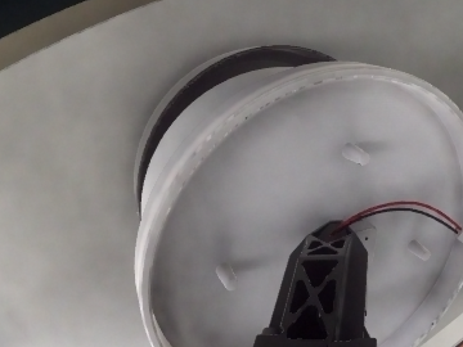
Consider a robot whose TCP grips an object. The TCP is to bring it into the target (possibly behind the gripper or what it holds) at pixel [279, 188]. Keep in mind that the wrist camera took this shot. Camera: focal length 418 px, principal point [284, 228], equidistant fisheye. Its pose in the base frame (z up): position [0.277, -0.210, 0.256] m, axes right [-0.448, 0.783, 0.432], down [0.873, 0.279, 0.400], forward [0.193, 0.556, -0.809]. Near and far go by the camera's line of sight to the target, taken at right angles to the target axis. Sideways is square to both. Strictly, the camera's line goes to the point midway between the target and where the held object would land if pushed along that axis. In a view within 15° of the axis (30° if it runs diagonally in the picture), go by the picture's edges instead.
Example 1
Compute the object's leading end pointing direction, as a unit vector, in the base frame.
[-0.05, 0.01, -1.00]
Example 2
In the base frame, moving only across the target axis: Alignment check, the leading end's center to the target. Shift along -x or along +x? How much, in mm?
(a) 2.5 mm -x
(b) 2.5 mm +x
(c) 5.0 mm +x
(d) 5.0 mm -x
d
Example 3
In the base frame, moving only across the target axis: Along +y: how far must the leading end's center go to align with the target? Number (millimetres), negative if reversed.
10.6
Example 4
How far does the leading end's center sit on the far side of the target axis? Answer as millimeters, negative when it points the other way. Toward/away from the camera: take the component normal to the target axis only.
-9.1
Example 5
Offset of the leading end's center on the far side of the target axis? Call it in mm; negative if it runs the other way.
-9.1
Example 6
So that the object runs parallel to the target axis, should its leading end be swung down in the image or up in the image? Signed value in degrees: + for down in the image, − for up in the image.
3.0
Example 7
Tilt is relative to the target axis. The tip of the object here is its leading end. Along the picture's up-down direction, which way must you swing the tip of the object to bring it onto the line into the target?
Downward
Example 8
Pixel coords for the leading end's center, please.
[277, 203]
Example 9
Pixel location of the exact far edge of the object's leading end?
[352, 262]
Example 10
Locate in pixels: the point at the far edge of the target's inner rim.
[355, 250]
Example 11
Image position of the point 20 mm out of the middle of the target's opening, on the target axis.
[294, 200]
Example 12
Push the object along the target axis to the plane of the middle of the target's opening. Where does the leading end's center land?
[262, 190]
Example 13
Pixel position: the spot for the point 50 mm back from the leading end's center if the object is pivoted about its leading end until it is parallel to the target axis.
[323, 241]
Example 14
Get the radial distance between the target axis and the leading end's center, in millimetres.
11.7 mm
